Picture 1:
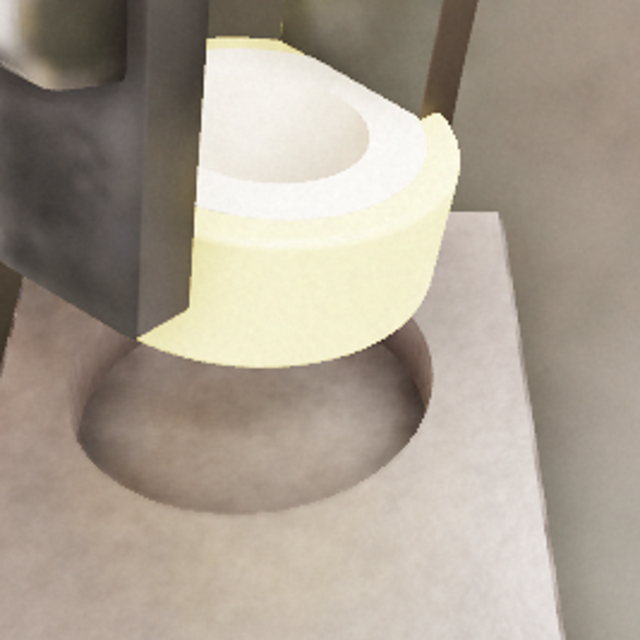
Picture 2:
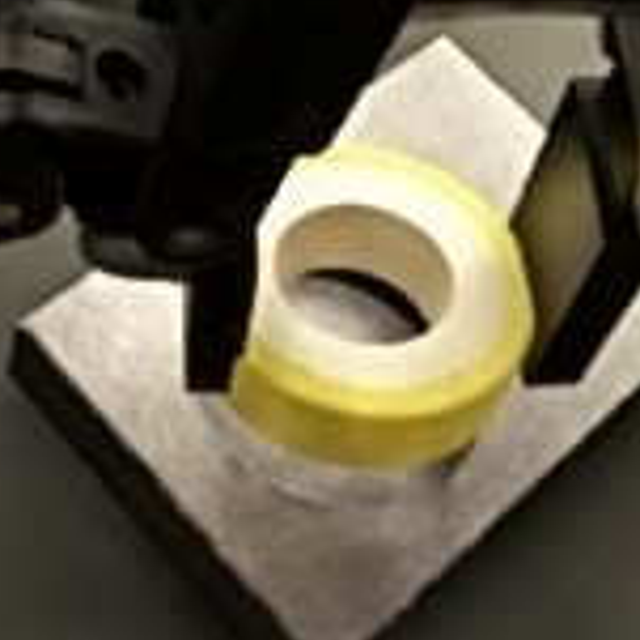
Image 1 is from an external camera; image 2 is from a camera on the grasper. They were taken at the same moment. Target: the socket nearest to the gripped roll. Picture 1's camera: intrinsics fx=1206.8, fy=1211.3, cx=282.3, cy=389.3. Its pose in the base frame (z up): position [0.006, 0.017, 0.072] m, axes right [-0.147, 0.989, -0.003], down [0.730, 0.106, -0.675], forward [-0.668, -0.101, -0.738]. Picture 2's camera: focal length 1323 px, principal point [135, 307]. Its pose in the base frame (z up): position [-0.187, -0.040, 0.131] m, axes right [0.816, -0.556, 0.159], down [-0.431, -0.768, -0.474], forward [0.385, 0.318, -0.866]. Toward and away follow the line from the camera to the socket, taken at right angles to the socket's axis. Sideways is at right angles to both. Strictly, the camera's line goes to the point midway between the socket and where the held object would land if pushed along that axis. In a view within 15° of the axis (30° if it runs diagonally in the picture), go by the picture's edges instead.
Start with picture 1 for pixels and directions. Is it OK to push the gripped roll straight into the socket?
Not yet. Swing the gripped roll's back end 8° left and 3° closer to the camera, pivoting on its bottom. Move the gripped roll 4.2 mm closer to the camera. Then guide it straight in.
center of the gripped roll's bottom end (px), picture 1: [248, 251]
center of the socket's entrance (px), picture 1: [250, 373]
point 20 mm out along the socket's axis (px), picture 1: [246, 248]
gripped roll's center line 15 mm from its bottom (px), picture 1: [264, 139]
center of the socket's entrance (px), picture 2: [334, 369]
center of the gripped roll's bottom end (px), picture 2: [348, 334]
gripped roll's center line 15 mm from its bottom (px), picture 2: [367, 272]
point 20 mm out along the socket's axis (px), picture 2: [378, 303]
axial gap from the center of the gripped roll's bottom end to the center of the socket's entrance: 16.0 mm
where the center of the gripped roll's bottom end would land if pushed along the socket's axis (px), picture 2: [314, 385]
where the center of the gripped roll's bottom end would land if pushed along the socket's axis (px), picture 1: [251, 349]

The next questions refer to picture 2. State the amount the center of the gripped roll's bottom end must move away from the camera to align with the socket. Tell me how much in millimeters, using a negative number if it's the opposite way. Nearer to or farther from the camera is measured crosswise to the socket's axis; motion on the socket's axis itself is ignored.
4.1

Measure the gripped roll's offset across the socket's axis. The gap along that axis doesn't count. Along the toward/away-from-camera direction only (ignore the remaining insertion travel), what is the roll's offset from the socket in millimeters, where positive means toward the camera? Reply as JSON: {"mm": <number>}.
{"mm": 4.1}
